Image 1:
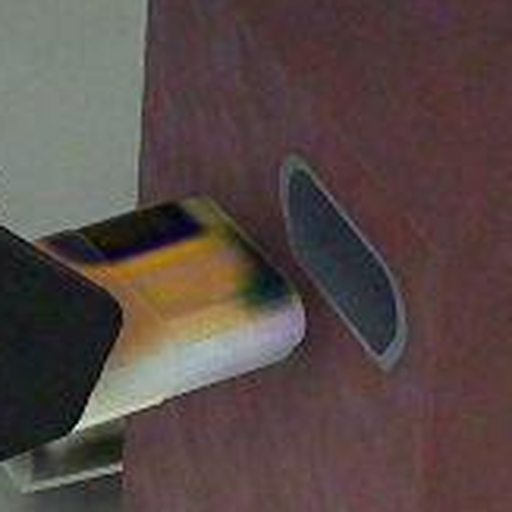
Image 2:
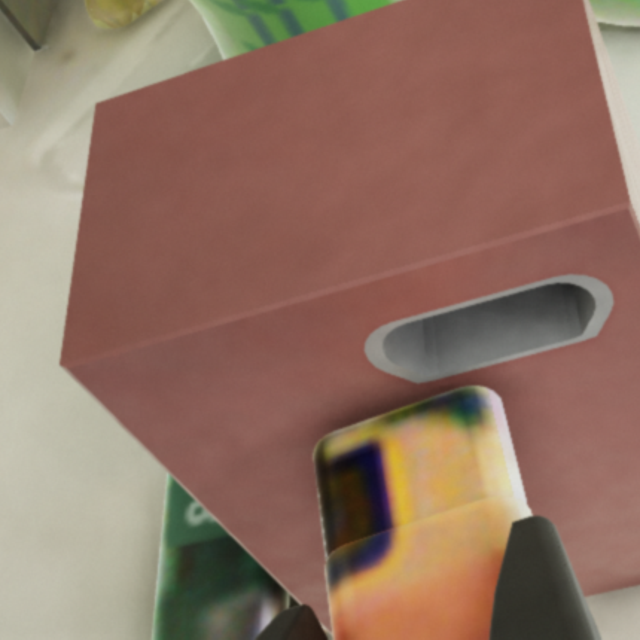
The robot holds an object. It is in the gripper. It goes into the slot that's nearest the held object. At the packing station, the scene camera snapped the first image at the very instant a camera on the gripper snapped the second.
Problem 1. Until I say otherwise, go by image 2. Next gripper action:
Tilt the object's back end 5° to the left, pivoting on its leading end. Shift the object 9.9 mm to the right and 12.4 mm nearer to the camera. Then guide it straight in.

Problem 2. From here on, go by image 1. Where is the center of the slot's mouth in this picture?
[341, 263]

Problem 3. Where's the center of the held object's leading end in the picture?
[249, 272]

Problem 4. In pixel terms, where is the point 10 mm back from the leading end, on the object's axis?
[159, 302]

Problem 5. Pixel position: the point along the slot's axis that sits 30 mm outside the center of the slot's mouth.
[53, 333]

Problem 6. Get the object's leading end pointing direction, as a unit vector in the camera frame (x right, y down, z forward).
[0.85, -0.30, 0.44]

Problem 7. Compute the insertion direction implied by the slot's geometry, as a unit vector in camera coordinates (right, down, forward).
[0.89, -0.23, 0.38]

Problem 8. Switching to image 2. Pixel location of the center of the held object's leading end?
[407, 427]

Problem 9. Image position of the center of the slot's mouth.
[489, 331]

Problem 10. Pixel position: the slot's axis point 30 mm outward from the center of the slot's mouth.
[523, 594]

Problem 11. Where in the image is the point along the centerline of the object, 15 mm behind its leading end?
[430, 546]

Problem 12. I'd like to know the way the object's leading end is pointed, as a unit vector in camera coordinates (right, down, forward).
[-0.15, -0.72, 0.68]

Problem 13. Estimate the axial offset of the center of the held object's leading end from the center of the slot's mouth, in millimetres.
2.9

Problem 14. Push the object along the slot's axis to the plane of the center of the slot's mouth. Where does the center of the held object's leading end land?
[406, 405]

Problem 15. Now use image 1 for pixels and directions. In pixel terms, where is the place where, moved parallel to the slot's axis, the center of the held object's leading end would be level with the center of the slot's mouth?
[276, 266]
